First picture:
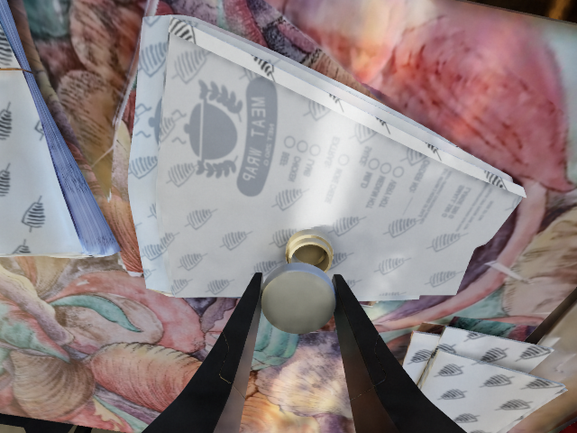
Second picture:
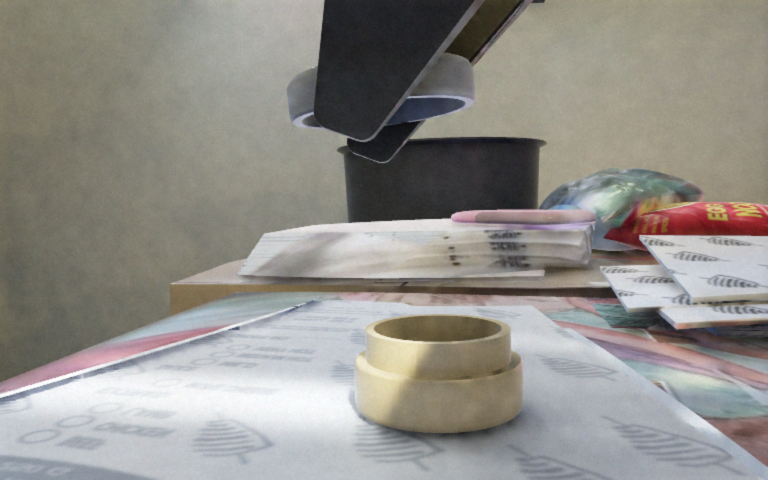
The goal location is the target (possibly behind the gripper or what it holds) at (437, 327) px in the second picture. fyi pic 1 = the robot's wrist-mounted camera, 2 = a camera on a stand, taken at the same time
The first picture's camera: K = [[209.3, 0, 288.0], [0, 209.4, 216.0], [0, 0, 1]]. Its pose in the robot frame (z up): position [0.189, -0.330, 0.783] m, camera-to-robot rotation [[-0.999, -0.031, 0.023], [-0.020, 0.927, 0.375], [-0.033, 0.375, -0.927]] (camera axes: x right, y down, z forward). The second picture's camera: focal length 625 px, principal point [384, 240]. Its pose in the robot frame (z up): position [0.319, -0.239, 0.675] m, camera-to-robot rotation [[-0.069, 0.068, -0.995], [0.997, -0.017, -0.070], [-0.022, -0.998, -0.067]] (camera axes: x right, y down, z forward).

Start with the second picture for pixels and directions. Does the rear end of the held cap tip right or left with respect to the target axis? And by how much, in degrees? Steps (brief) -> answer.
Leading end at [383, 114]
10 mm back along its center line: [378, 66]
If it were straight, that would be at [382, 66]
The difference has a component of 4.3 px left
At about 4.72 px/mm, that's 4.3 / 4.72 = 0.9 mm
Its rear end leans asin(0.9 / 10) = 5° that way, so its leading end points right
So: left, 5 deg
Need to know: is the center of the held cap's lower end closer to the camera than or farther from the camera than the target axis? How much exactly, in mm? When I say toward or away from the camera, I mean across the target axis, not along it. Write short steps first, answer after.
The second picture: leading end at [383, 114], target at [437, 327]
The first picture: leading end at [297, 294], target at [310, 261]
Let g be the gap along the axis, d the offset away from the second picture's camera, and s the offset to the right in the second picture
s ≈ -11.1 mm
In the second picture it looks 44.9 mm out along the axis: 0.98 g + 0.2 d + 0.01 s = 44.9
In the first picture it looks -8.5 mm across the axis (right is positive): 0.99 d - 0.12 s = -8.5
Solving: g = 48.0 mm, d = -9.9 mm
So: closer, 9.9 mm
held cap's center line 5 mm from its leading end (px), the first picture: [298, 300]
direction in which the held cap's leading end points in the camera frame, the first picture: [0.03, -0.29, 0.96]
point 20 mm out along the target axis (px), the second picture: [435, 241]
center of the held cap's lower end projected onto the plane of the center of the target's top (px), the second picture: [388, 337]
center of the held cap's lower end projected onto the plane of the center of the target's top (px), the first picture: [297, 248]
